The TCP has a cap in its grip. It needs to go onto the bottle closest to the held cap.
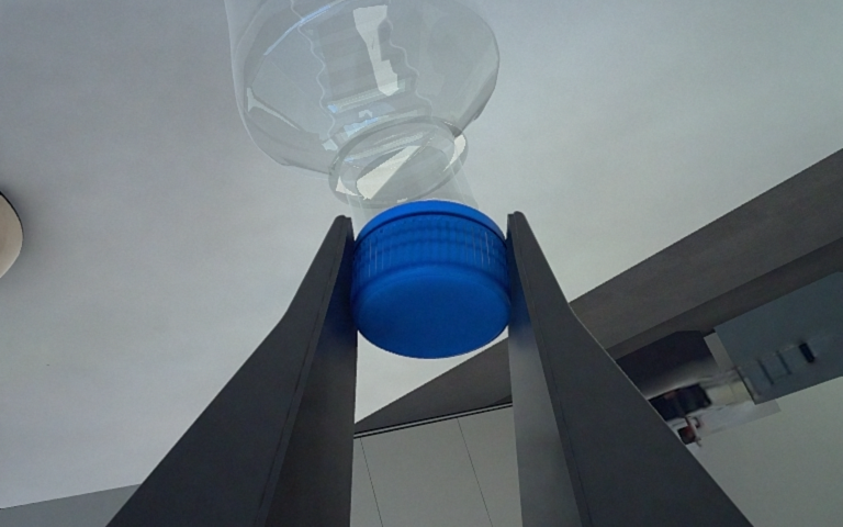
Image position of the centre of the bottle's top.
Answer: [420, 228]
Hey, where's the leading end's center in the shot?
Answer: [430, 254]
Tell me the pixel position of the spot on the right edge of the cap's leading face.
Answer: [506, 242]
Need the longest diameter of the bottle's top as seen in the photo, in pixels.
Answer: 124 px
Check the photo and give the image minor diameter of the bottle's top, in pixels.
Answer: 55 px
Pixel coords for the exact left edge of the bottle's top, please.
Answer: [362, 249]
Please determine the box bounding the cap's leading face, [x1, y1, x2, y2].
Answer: [352, 199, 507, 299]
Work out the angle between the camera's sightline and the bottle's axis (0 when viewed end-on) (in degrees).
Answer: 64 degrees
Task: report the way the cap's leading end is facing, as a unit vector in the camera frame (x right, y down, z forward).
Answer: [-0.02, -0.77, 0.64]
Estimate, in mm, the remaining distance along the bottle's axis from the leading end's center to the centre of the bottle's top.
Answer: 7.3 mm
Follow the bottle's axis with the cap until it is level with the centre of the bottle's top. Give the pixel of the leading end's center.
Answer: [419, 225]
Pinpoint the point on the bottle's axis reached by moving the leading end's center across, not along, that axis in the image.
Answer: [430, 258]
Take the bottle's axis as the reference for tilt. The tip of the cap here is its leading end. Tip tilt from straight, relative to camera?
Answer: 18° away from the camera.
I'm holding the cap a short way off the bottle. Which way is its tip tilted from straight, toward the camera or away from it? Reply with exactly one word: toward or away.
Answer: away
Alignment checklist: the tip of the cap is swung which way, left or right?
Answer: right
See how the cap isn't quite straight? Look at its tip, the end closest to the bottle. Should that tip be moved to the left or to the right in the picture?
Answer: Left
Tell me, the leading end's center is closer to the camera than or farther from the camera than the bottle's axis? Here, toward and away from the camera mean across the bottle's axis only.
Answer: Closer
